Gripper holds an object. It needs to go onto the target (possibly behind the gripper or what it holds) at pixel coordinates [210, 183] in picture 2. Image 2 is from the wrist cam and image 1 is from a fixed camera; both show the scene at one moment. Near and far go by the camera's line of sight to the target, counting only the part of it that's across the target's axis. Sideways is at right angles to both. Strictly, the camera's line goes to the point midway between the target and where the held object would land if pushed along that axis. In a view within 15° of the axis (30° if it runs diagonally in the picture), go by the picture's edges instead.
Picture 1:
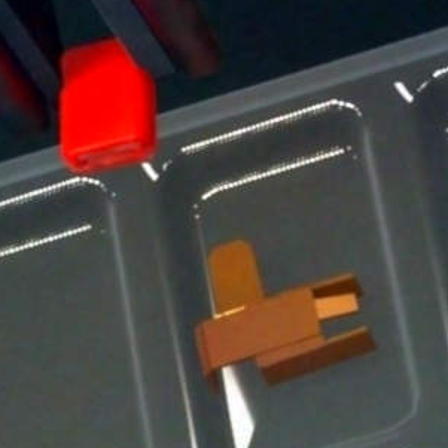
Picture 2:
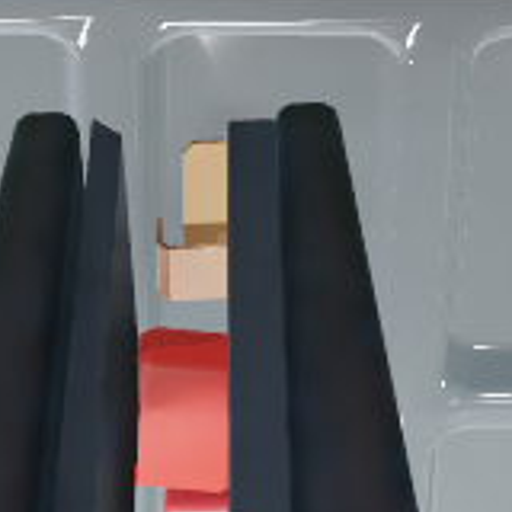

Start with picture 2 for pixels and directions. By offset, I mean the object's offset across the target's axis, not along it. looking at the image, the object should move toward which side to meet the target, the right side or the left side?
the right side
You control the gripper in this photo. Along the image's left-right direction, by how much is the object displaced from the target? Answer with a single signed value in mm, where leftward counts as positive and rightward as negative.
+2.2 mm
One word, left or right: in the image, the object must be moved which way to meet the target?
right
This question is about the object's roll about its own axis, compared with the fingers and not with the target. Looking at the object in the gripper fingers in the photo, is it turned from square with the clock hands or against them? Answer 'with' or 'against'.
with
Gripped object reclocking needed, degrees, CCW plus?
+10°
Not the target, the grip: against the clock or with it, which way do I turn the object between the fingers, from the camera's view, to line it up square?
against
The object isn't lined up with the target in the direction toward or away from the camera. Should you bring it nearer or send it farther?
Farther
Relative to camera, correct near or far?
Far
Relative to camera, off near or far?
Near
